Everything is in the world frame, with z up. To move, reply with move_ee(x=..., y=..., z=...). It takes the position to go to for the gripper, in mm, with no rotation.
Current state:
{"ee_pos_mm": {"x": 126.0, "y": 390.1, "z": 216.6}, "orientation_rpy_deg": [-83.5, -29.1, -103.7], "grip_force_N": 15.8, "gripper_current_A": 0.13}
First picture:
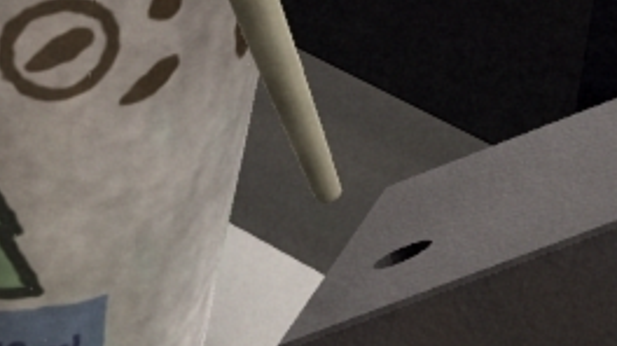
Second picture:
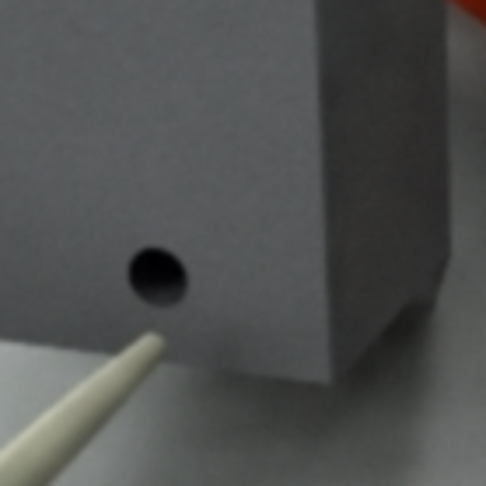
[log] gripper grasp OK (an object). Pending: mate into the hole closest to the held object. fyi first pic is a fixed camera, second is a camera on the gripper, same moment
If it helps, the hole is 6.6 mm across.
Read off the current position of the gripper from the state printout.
{"x": 126.0, "y": 390.1, "z": 216.6}

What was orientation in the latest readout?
[-83.5, -29.1, -103.7]
